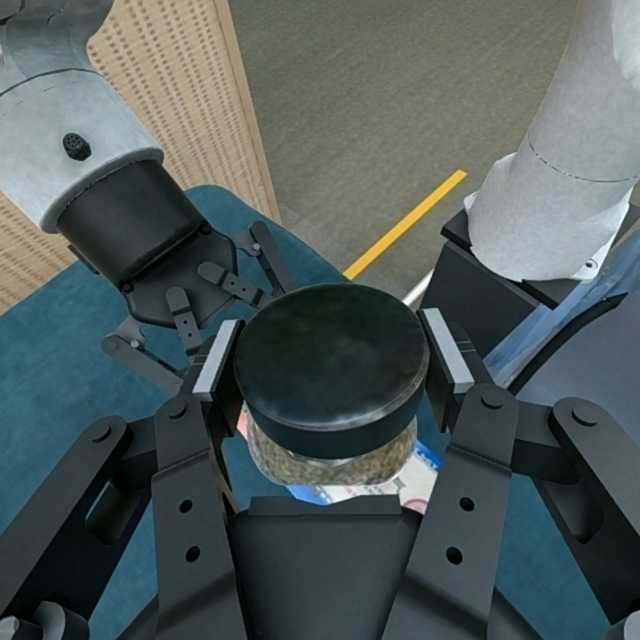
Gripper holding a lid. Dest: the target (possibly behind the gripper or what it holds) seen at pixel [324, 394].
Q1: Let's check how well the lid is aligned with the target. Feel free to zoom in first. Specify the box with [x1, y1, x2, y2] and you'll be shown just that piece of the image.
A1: [170, 230, 510, 570]
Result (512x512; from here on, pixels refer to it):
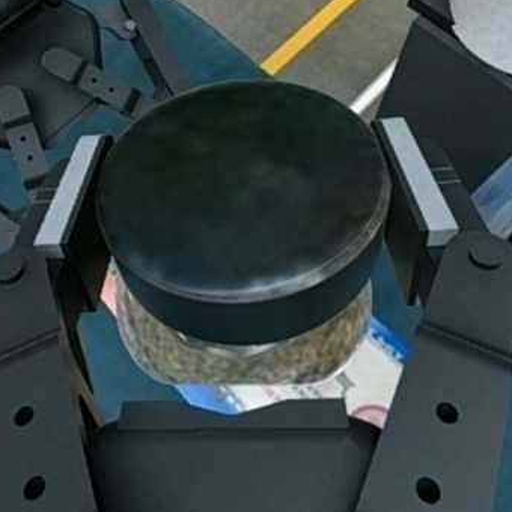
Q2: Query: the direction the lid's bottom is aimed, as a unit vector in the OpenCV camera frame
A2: [0.11, 0.73, 0.67]
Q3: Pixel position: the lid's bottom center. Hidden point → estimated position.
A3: (246, 220)
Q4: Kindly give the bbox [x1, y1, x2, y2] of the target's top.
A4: [133, 156, 334, 357]
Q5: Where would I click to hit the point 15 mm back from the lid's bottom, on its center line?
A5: (240, 180)
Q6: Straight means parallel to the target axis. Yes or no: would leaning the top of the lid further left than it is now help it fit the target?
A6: no
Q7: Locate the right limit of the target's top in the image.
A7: (336, 246)
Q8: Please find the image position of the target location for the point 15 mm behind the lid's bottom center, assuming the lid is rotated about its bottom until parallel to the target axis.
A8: (243, 200)
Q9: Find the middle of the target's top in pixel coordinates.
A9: (233, 247)
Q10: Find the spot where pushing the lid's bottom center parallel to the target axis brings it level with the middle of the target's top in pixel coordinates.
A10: (248, 243)
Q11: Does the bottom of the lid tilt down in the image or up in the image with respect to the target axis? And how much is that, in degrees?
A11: 21° down
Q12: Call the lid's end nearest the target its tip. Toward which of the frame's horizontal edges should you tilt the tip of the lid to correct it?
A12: Toward the top edge
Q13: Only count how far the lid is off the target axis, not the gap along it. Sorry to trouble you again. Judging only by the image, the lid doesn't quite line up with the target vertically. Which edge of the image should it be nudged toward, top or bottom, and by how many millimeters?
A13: Bottom, 1.3 mm
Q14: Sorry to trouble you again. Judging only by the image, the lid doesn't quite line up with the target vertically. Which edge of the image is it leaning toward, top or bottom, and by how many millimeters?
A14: Top, 1.3 mm
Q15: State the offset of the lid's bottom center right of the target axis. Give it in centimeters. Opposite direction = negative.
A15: +0.46
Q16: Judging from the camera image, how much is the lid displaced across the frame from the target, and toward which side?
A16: 4.6 mm toward the right
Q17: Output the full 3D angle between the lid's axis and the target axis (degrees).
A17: 21
